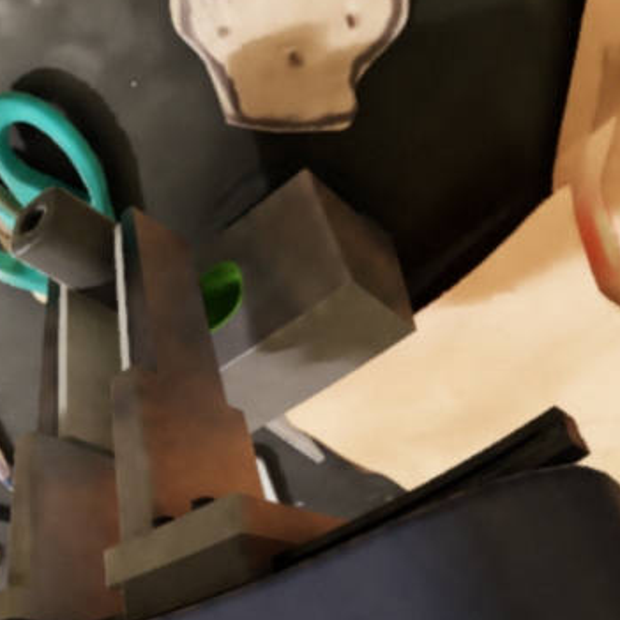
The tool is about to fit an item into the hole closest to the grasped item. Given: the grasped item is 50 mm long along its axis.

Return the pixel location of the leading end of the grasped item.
[176, 302]
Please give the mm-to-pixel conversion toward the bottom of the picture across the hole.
3.8
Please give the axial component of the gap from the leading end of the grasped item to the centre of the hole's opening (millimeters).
4 mm
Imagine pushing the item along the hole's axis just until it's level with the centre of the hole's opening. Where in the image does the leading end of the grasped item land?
[186, 308]
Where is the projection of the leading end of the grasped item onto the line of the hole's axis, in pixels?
[200, 294]
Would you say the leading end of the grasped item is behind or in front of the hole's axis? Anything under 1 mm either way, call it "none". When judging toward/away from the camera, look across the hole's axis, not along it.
behind
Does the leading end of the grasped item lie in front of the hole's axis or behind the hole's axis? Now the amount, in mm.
behind, 7 mm
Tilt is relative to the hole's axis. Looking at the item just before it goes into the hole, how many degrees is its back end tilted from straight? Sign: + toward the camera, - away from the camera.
+1.6°
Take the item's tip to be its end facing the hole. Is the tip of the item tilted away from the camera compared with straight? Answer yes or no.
yes
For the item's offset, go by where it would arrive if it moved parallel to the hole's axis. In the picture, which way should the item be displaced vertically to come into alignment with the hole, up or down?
Up
